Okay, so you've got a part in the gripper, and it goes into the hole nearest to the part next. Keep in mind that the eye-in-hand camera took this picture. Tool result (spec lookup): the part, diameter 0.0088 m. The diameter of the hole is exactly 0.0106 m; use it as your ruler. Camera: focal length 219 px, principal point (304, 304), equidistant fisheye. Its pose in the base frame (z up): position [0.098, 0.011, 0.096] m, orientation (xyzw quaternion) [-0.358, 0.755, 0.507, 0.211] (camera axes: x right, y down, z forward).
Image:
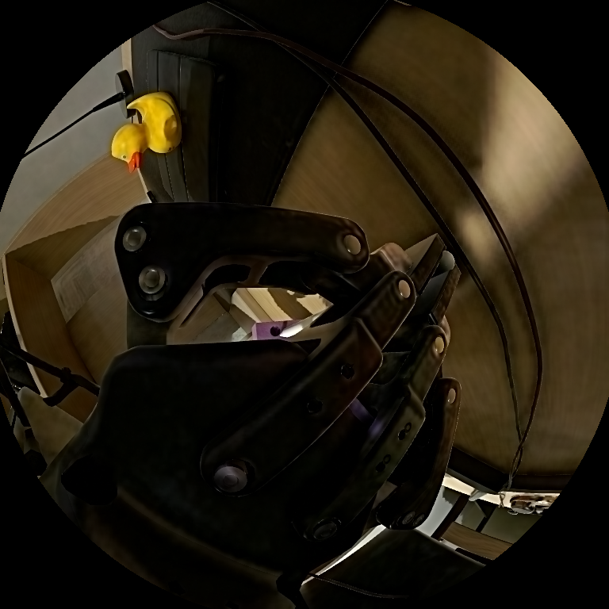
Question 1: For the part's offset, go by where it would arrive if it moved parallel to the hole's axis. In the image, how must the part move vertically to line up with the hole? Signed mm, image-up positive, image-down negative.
+4 mm

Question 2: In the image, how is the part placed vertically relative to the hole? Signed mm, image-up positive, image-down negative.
-4 mm

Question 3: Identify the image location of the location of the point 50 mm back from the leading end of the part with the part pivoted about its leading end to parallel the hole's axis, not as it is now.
(294, 329)

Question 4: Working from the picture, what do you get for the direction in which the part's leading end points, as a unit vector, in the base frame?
[0.06, 0.98, 0.17]

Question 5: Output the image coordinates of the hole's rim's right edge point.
(280, 331)

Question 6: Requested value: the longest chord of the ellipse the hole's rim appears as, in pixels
10 px

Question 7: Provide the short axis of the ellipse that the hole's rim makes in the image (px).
10 px

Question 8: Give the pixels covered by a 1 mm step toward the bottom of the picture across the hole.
1.0

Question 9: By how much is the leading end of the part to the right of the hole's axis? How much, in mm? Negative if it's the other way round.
5

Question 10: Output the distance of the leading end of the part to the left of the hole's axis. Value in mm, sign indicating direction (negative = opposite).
-5

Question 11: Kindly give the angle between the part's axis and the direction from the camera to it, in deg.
24 degrees

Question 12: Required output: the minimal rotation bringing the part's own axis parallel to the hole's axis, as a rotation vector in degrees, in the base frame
[-10, 0, 3]

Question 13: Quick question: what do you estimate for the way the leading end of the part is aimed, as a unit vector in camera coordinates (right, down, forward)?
[-0.47, 0.28, 0.84]

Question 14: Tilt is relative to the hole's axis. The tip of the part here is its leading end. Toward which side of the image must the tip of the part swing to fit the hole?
Right

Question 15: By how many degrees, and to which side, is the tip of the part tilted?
9° to the left

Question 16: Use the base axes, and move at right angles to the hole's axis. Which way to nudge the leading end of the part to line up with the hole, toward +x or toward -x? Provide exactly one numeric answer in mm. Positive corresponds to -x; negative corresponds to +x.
-6

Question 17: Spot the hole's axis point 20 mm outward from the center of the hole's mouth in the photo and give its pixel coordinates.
(279, 328)

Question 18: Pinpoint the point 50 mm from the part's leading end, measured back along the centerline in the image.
(303, 325)

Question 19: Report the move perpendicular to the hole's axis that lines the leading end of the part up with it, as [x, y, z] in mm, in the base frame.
[6.4, 0.0, 0.5]

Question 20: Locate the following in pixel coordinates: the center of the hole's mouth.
(275, 331)

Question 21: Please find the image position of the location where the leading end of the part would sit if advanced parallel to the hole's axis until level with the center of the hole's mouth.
(279, 335)

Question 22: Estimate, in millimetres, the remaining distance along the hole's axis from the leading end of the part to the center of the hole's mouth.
Can't tell exactly from nearly end-on: roughly 0 to 7 mm. A side view would help.

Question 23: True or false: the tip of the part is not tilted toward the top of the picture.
True

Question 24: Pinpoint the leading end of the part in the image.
(280, 335)

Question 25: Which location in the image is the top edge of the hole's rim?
(275, 326)

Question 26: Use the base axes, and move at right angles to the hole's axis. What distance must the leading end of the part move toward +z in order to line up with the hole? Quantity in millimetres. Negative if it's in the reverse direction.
0

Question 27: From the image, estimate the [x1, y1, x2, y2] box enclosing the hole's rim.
[270, 326, 280, 336]
